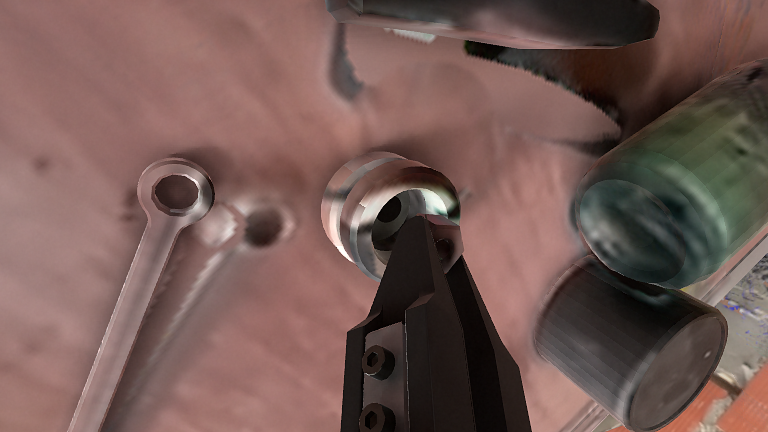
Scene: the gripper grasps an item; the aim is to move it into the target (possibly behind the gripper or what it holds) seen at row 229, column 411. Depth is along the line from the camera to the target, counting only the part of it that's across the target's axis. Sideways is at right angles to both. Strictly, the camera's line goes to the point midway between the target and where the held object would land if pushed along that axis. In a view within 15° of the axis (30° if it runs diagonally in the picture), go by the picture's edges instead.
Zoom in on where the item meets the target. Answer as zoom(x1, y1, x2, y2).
zoom(320, 160, 470, 310)
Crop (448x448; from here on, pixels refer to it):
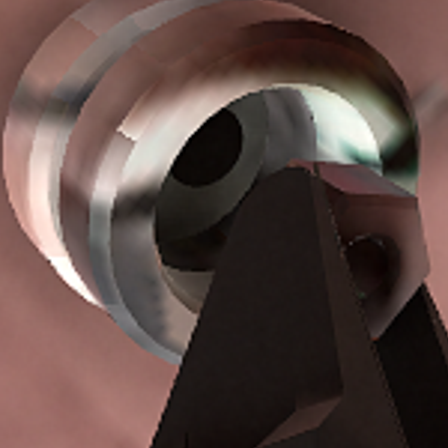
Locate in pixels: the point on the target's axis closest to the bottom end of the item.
(314, 242)
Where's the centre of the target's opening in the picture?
(271, 208)
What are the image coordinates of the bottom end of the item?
(304, 228)
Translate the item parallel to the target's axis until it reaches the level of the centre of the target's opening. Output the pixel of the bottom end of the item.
(261, 196)
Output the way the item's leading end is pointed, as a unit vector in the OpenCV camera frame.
[-0.45, -0.34, 0.83]
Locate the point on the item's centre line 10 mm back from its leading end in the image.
(365, 272)
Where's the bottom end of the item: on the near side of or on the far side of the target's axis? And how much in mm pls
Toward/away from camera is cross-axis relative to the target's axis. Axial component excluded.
Near side, 1.9 mm
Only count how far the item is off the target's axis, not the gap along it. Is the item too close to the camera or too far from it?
Too close
